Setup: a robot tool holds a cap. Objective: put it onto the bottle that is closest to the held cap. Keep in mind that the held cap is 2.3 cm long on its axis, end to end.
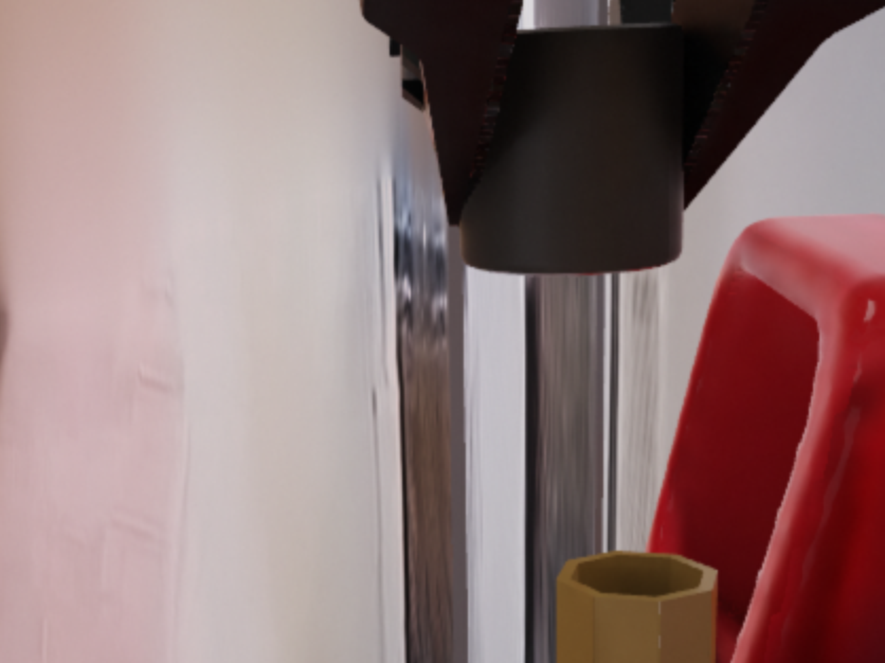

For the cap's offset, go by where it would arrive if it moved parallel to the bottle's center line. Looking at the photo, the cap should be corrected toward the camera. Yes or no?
No
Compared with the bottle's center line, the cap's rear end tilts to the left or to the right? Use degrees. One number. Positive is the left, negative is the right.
0.3
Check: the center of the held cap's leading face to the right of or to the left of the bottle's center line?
Left
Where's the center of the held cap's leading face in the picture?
x=570, y=262
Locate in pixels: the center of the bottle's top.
x=636, y=575
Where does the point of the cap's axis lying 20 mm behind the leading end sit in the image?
x=569, y=59
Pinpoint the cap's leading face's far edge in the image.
x=572, y=249
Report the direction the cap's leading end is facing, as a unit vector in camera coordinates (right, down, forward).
[0.05, 0.97, 0.24]
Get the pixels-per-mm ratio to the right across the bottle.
9.5
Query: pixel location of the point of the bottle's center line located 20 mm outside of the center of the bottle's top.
x=638, y=394
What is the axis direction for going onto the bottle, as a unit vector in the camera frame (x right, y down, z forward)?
[0.04, 0.97, 0.24]
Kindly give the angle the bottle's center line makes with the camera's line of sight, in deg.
71.6°
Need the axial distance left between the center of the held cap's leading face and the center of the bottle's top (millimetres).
35 mm
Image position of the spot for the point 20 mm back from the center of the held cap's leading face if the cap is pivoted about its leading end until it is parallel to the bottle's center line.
x=570, y=59
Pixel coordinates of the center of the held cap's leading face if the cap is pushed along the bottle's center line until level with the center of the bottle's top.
x=569, y=588
